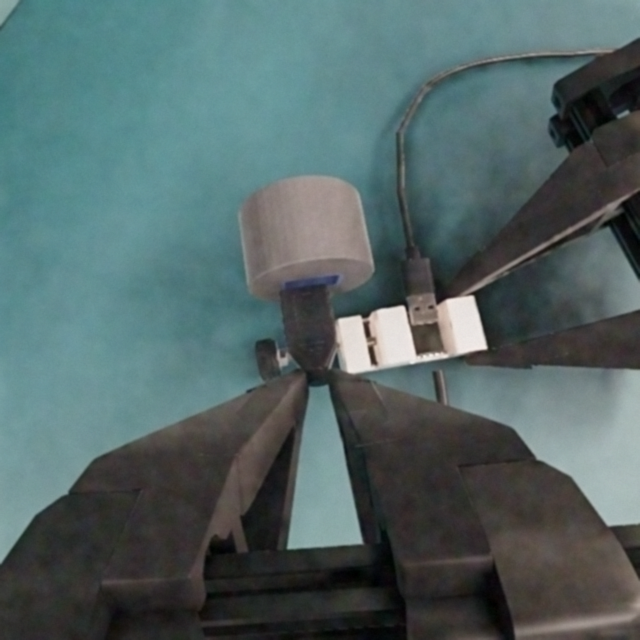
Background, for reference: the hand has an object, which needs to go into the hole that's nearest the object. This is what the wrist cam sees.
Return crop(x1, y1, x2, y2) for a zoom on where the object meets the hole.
crop(230, 250, 430, 450)
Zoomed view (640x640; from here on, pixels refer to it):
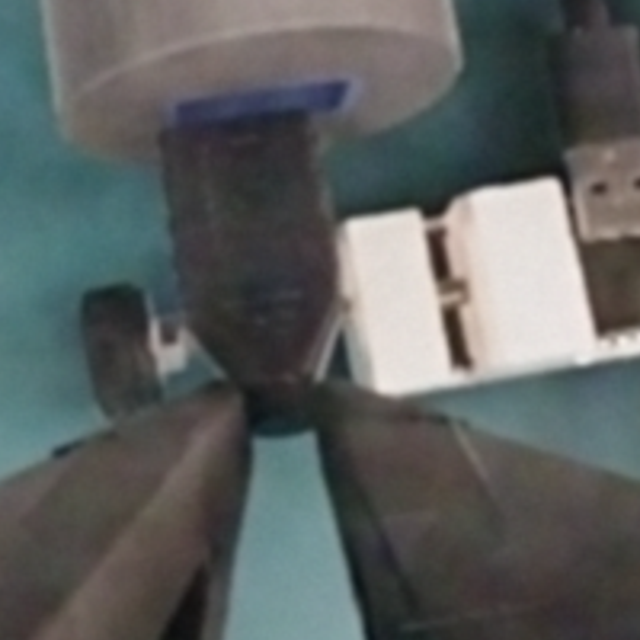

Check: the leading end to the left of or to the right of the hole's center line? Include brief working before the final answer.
Leading end at (234, 133), hole at (262, 105)
Gap along the axis ≈ 1.4 mm
Pushed straight in, it lands at (232, 121)
Its miss has a component of 32.5 px to the left
Scale that way ≈ 8.97 px/mm
Offset = 32.5 / 8.97 = 3.6 mm
Answer: Left

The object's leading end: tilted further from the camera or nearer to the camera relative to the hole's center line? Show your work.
If it were straight, the object would be seen about 73° from end-on
It's seen about 62° from end-on
Its back end leans 73 - 62 = 11° nearer to the camera, so its leading end points further from the camera
Answer: Further

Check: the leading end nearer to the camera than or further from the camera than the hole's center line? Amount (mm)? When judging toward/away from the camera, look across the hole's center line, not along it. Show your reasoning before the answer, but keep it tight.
Leading end at (234, 133), hole at (262, 105)
Gap along the axis ≈ 1.4 mm
Pushed straight in, it lands at (232, 121)
Its miss has a component of 10.7 px further from the camera
Scale that way ≈ 2.78 px/mm
Offset = 10.7 / 2.78 = 3.8 mm
Answer: 3.8 mm further

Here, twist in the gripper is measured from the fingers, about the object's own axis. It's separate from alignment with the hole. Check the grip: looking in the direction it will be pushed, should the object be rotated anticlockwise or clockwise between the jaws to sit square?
It should be rotated anticlockwise between the jaws.

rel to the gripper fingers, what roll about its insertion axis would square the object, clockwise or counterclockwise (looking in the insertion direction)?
counterclockwise

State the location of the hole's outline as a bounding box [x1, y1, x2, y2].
[174, 77, 352, 132]

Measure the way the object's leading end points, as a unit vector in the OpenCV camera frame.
[-0.16, -0.90, 0.41]

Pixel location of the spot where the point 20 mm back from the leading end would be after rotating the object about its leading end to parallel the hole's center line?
(261, 306)
